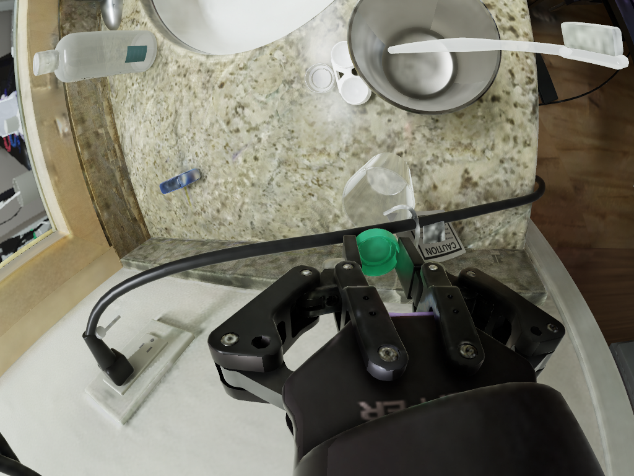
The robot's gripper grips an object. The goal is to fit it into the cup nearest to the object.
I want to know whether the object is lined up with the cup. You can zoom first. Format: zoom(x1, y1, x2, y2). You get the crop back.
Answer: zoom(280, 110, 470, 300)
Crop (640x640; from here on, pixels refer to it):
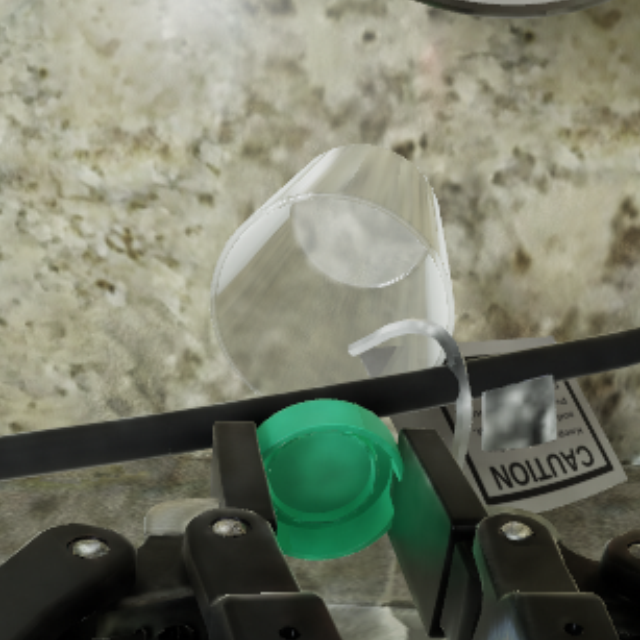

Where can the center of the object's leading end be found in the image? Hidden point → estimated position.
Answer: (319, 466)

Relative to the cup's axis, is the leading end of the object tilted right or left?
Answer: left

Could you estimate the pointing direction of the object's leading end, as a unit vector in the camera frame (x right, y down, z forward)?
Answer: [0.05, -0.54, 0.84]

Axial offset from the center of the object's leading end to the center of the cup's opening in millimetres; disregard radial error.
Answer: 35.2 mm

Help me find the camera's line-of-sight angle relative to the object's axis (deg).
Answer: 36 degrees

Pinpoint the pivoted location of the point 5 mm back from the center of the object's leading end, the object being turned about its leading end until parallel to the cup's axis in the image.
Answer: (315, 480)

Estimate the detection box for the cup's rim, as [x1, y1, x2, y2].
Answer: [216, 199, 447, 418]

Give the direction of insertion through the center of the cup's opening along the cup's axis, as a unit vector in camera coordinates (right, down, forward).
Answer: [0.32, -0.47, 0.82]

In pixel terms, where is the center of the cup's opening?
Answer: (330, 313)

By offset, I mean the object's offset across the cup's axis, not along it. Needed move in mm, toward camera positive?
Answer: 15.3 mm

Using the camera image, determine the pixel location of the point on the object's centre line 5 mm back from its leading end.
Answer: (322, 482)

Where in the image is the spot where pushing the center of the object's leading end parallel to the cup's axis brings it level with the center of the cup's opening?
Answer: (342, 385)
